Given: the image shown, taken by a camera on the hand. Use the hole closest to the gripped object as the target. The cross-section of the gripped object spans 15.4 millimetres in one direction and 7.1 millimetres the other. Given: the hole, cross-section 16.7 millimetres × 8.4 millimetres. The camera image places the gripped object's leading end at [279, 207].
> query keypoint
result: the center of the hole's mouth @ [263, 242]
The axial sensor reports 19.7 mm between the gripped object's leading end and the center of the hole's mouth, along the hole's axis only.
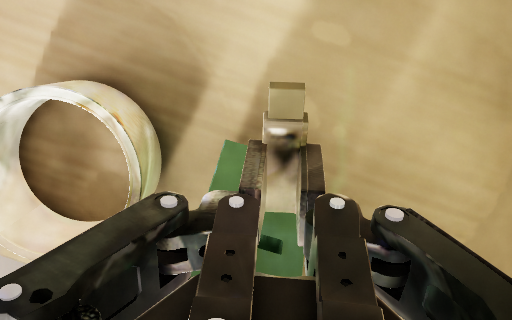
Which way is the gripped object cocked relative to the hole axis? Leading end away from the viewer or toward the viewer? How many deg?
away, 4 degrees
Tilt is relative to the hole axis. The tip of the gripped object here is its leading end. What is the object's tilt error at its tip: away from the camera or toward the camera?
The tip is off by 4° away from the camera.
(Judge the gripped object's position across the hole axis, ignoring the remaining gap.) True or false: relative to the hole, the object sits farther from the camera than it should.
True
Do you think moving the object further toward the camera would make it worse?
No
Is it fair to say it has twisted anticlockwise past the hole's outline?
Yes
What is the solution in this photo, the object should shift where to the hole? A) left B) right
A
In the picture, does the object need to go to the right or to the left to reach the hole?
It needs to go to the left.
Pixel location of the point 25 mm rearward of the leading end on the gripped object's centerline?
[282, 158]
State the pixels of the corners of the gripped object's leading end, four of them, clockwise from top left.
[260, 200], [298, 201], [299, 214], [260, 213]
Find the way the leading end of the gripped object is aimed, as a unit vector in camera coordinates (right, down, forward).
[-0.02, 0.77, 0.64]
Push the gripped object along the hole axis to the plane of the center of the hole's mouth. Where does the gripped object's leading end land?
[267, 240]
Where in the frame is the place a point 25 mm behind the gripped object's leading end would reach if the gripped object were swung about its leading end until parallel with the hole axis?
[298, 159]
